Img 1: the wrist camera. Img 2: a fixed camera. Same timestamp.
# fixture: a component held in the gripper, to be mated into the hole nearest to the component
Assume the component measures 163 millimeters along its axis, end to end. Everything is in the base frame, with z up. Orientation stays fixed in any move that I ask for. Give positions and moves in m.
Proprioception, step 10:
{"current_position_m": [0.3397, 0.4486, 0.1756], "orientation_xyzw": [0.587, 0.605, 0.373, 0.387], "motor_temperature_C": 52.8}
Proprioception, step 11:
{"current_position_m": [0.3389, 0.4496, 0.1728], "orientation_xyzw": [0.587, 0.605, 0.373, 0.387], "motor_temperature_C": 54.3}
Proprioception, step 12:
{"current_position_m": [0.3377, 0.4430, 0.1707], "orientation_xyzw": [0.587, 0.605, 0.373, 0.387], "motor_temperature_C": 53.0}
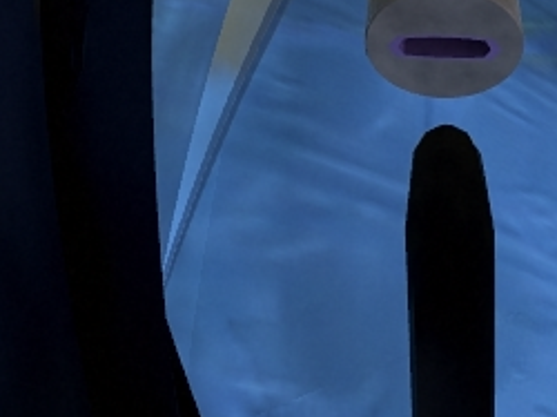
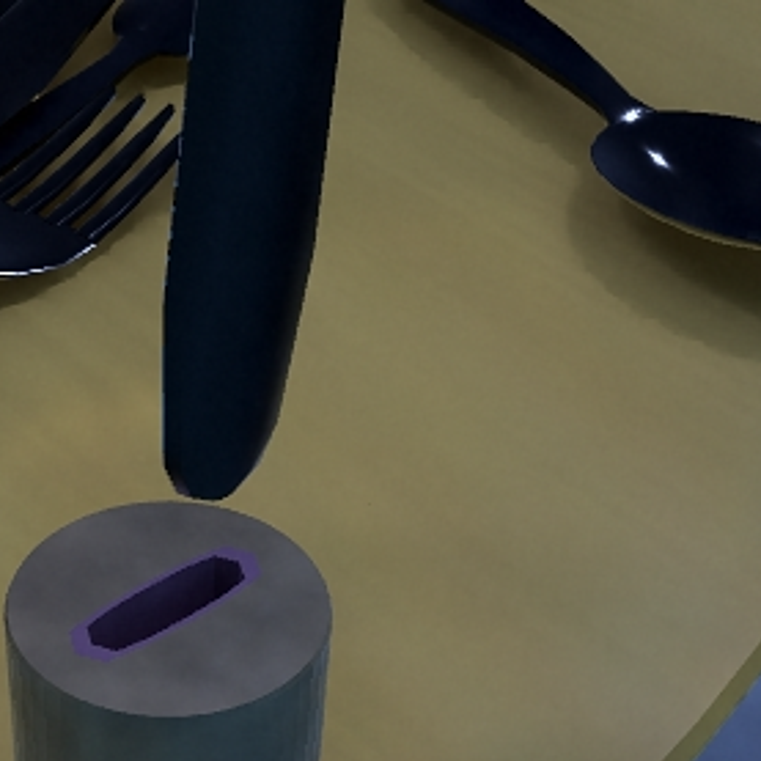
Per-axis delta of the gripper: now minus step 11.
[-0.0012, -0.0066, -0.0021]
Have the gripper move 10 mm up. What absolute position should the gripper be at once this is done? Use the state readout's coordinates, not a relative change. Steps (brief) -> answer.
Now at [0.3377, 0.4430, 0.1707]
Move by [0.0000, 0.0000, 0.0100]
x: 0.3377 + 0.0000 = 0.3377
y: 0.4430 + 0.0000 = 0.4430
z: 0.1707 + 0.0100 = 0.1807
So: [0.3377, 0.4430, 0.1807]
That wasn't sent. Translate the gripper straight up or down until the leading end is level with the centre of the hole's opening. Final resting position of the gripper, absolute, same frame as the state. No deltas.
[0.3377, 0.4430, 0.1550]
